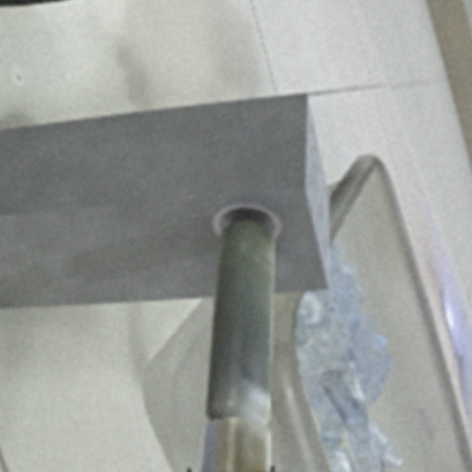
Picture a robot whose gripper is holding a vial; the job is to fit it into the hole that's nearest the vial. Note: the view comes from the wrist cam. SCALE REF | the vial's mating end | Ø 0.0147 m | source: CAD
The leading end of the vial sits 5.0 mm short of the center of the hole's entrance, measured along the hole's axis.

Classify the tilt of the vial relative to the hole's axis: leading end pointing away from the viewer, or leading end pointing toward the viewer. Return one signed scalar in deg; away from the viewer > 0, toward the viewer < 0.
2

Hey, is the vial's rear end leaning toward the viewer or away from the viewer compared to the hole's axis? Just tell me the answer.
toward

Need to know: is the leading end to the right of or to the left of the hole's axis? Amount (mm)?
0 mm

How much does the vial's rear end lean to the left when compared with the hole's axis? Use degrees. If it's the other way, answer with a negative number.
-1
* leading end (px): [247, 236]
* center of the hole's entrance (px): [247, 225]
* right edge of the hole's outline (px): [275, 227]
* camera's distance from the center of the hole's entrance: 21.2 cm
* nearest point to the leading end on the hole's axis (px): [246, 240]
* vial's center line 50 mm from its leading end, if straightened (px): [235, 410]
